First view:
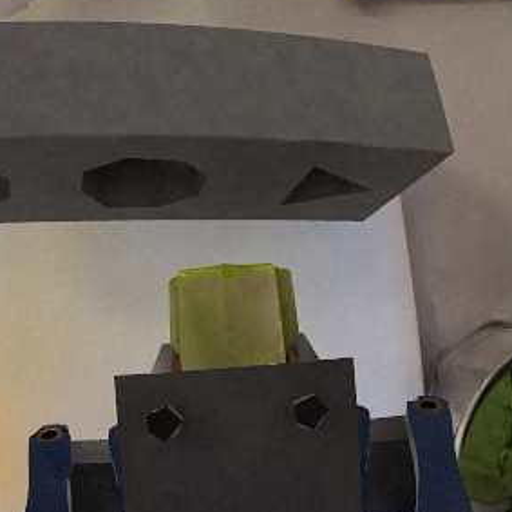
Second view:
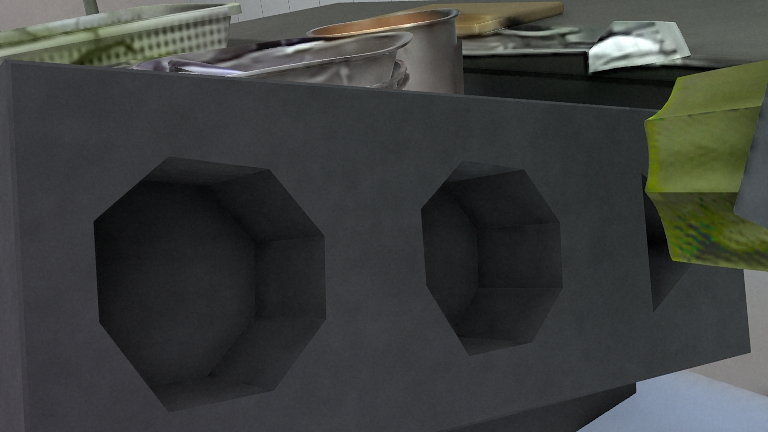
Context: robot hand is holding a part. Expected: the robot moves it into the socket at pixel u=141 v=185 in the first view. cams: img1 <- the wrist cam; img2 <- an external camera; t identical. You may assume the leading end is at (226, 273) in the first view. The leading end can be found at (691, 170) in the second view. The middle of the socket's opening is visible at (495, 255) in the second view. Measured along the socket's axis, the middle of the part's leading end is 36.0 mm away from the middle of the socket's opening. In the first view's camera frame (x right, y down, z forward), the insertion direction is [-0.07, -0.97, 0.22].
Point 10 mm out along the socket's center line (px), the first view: (143, 212)
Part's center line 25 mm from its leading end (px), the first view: (232, 353)
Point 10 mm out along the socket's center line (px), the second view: (528, 254)
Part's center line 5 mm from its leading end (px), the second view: (714, 169)
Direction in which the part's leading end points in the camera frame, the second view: [-0.60, -0.01, 0.80]
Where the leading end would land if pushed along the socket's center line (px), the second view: (558, 188)
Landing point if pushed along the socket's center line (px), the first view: (216, 167)
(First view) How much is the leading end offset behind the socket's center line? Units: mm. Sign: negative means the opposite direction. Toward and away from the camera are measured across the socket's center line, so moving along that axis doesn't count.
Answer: -10
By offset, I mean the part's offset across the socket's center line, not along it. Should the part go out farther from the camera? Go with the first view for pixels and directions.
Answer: Yes
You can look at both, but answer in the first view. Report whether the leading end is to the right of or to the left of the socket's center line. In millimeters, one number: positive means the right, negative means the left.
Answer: 25
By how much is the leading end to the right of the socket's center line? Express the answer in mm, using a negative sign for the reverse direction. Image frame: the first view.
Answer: 25
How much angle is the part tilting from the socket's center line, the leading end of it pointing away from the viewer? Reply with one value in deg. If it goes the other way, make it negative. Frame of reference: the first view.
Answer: -5
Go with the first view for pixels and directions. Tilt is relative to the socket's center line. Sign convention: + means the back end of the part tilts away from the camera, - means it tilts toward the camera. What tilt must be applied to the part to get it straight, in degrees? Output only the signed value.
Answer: -5
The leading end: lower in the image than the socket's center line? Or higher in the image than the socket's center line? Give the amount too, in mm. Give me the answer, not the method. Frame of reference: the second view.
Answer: Higher, 14 mm
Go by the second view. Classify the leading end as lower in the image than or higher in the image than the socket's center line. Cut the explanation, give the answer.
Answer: Higher
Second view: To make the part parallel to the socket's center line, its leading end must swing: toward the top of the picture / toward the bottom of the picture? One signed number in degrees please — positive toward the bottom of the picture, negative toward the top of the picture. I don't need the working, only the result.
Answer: 5
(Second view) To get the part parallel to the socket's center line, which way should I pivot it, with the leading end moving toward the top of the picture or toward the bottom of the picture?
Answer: Down
